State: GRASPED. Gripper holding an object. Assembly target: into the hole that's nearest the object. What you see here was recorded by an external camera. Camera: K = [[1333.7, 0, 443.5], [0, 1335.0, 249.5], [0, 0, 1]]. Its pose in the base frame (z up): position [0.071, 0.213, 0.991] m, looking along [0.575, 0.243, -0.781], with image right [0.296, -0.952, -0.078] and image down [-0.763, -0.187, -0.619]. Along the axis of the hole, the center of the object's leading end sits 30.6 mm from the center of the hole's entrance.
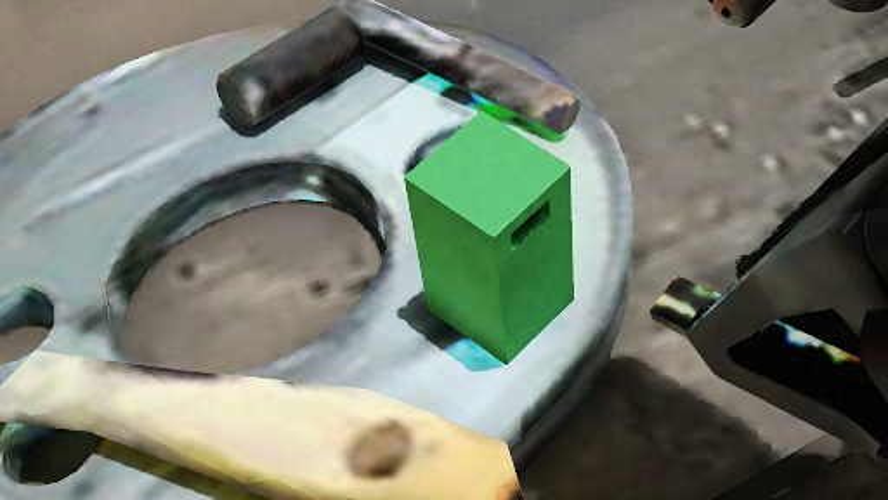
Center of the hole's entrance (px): (530, 225)
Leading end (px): (664, 297)
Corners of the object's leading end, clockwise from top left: (676, 274), (679, 285), (652, 320), (648, 309)
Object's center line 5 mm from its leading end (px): (685, 307)
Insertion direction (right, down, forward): [-0.73, -0.50, 0.47]
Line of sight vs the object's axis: 64 deg
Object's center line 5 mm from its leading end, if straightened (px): (685, 310)
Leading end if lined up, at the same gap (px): (650, 303)
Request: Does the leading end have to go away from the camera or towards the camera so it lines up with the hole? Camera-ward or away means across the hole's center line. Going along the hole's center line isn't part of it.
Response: Towards
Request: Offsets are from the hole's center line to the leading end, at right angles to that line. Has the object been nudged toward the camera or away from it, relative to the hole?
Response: Away from it
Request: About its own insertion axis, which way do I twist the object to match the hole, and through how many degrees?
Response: Clockwise, through 8 degrees.
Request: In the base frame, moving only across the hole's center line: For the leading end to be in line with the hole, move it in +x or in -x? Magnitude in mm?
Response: -x, 4.1 mm
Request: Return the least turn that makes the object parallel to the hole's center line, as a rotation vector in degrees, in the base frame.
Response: [9, -4, -2]
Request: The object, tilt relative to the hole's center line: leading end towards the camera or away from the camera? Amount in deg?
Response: Away, 7 deg
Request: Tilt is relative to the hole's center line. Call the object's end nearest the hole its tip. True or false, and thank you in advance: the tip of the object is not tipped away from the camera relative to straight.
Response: False
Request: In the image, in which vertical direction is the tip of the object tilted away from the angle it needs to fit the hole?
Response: Down
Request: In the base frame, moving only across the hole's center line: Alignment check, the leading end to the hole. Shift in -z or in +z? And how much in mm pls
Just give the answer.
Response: +z, 2.7 mm
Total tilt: 10 deg
